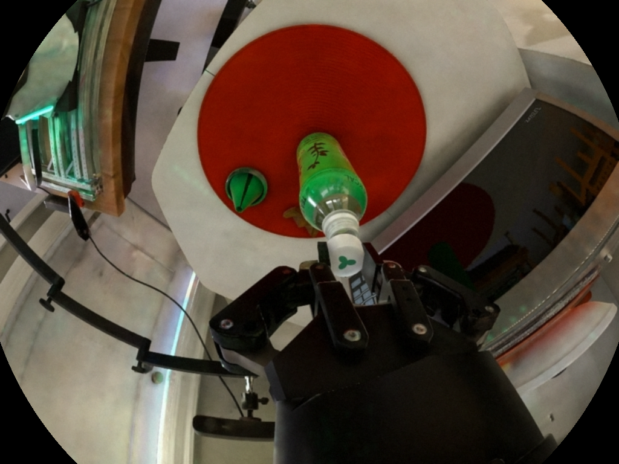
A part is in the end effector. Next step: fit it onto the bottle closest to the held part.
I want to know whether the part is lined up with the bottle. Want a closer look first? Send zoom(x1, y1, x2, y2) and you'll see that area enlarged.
zoom(300, 190, 400, 290)
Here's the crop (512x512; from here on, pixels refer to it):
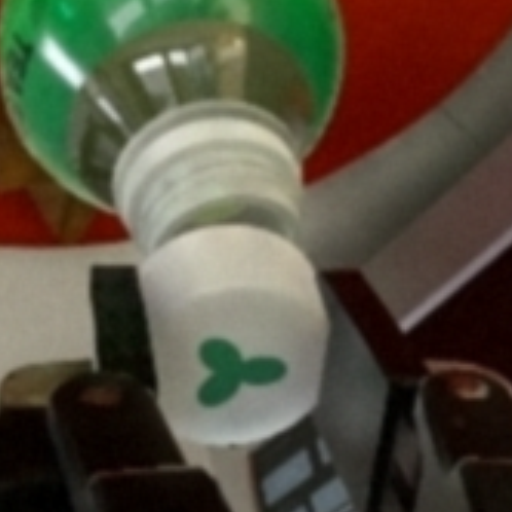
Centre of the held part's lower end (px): (221, 305)
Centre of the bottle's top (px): (229, 256)
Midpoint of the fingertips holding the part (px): (225, 329)
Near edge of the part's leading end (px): (199, 225)
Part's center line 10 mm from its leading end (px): (229, 345)
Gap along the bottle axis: 7.8 mm
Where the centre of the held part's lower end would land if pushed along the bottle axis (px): (212, 270)
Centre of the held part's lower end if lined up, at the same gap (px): (238, 291)
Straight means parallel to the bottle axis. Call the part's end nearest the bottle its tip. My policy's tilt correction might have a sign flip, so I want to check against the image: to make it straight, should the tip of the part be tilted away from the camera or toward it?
The tip should be tilted toward the camera.
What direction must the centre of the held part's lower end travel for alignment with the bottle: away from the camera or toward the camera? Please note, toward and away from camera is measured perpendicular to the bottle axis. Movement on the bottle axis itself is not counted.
Toward
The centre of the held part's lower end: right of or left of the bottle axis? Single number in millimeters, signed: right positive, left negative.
-3.2
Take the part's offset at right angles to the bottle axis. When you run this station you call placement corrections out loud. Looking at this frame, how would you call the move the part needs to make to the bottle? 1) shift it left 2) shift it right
2
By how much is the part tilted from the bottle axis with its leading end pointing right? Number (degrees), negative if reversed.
+1
